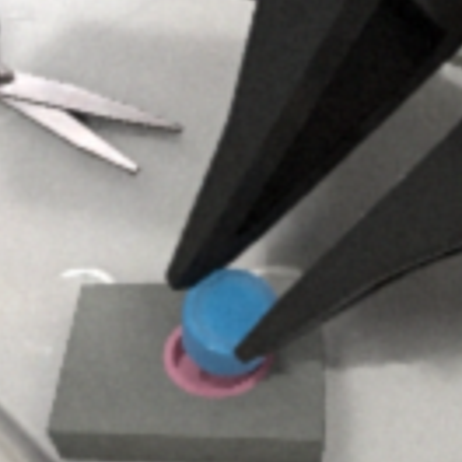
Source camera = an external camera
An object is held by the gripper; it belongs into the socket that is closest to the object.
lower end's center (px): [225, 336]
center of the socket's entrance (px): [218, 352]
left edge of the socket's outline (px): [172, 356]
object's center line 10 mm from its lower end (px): [231, 313]
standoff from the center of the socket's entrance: 3 mm
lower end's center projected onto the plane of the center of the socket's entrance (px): [226, 345]
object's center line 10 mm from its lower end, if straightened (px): [223, 304]

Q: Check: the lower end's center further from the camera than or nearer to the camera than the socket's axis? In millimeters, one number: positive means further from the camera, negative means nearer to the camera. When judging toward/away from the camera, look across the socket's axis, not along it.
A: 2

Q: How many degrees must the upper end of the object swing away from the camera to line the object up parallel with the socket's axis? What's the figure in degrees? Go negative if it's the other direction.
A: 13.9

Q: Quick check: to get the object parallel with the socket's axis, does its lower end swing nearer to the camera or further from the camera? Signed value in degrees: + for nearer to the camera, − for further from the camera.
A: 13.9

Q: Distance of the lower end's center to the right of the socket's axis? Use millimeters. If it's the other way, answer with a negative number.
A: 2

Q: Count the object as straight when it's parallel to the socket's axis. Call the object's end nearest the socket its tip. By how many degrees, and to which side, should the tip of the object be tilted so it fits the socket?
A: 8.4° to the right

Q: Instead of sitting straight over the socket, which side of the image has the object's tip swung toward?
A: Left
